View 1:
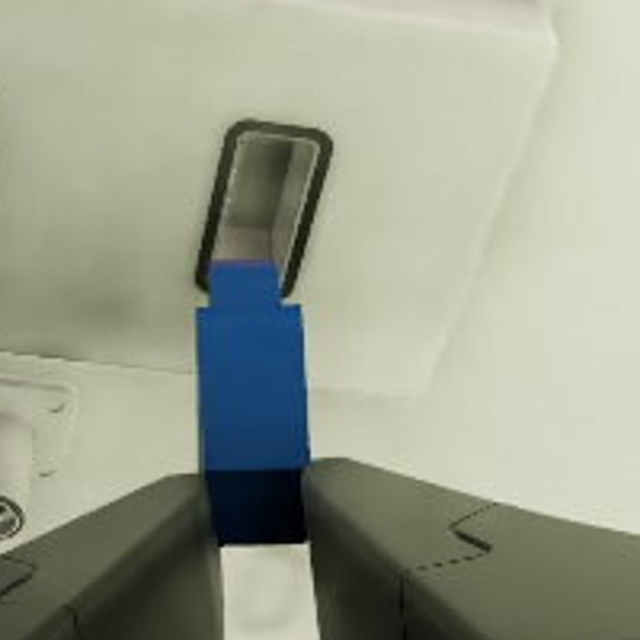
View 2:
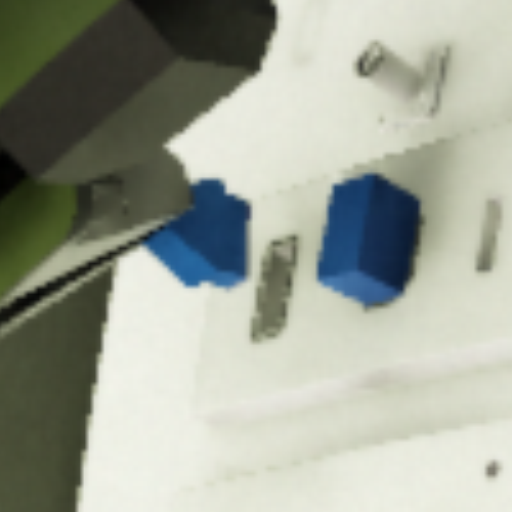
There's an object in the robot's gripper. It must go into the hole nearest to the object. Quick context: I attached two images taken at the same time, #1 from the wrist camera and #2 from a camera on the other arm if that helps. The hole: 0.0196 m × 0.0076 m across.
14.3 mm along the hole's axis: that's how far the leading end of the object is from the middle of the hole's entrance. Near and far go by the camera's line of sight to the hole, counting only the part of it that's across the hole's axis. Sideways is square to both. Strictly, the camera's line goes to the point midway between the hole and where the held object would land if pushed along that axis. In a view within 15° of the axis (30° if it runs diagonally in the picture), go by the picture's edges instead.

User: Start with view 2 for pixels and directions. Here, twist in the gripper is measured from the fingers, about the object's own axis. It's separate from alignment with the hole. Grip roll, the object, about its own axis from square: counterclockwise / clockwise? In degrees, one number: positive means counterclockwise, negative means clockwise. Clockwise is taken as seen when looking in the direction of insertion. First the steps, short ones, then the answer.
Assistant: Across its leading end, its midline runs from (239, 285) to (240, 207)
Square in the fingers, that would run from (242, 283) to (236, 210)
So it's rolled about 7° clockwise
Answer: -7
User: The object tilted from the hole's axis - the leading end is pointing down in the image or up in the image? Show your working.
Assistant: Leading end at (239, 246)
20 mm back along its center line: (173, 221)
If it were straight, that would be at (175, 214)
The difference has a component of 7.2 px down in the image
At about 5.08 px/mm, that's 7.2 / 5.08 = 1.4 mm
Its tail end leans asin(1.4 / 20) = 4° that way, so its leading end points up in the image
Answer: Up
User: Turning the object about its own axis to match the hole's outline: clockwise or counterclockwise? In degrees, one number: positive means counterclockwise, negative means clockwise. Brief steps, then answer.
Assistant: Across its leading end, its midline runs from (239, 285) to (240, 207)
Matched to the hole, that would run from (234, 287) to (245, 205)
So it's rolled about 10° counterclockwise
Answer: -10
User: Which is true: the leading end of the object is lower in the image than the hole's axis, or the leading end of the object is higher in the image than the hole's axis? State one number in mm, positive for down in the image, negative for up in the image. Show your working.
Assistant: Leading end at (239, 246), hole at (274, 288)
Gap along the axis ≈ 14.3 mm
Pushed straight in, it lands at (282, 267)
Its miss has a component of 22.5 px up in the image
Scale that way ≈ 4.74 px/mm
Offset = 22.5 / 4.74 = 4.7 mm
Answer: -4.7
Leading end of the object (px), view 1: (241, 333)
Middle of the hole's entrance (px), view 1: (260, 216)
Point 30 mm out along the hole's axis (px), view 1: (272, 411)
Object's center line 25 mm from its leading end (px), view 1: (256, 502)
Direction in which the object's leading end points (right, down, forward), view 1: [0.00, -0.67, 0.74]
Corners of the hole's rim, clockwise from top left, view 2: (270, 249), (293, 242), (278, 328), (255, 334)
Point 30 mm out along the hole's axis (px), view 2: (180, 243)
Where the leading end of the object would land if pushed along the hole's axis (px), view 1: (237, 247)
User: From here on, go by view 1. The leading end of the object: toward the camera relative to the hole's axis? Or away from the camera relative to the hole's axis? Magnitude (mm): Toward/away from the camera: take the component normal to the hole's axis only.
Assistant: Away, 4.0 mm
